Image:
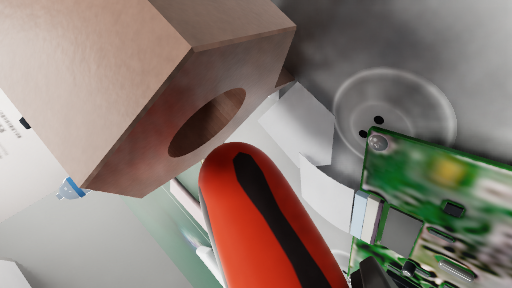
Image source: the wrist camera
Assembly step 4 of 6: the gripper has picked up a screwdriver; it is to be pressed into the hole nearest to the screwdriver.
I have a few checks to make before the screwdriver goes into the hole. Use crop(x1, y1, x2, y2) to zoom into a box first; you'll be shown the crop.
crop(70, 8, 350, 288)
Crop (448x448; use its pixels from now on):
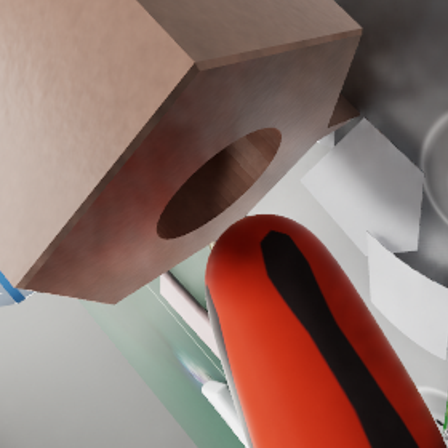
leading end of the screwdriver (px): x=248, y=233
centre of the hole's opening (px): x=223, y=186
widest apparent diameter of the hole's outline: 160 px
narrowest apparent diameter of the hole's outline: 49 px
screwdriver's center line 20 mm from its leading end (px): x=287, y=316
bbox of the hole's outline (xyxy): [156, 127, 281, 239]
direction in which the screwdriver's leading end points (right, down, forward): [-0.41, -0.71, 0.56]
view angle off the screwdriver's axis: 54 degrees
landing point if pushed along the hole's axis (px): x=227, y=210
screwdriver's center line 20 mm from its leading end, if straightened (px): x=314, y=307
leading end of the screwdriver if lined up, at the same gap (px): x=247, y=213
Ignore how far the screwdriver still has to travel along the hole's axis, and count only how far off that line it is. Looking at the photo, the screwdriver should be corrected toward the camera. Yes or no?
Yes
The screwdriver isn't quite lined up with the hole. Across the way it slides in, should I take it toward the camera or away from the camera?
toward
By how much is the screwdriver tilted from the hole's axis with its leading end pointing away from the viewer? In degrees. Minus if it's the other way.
27
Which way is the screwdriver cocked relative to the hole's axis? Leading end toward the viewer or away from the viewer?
away
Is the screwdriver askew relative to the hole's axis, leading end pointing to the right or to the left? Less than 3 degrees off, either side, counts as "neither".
right
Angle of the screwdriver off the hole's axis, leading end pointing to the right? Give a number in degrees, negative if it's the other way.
13
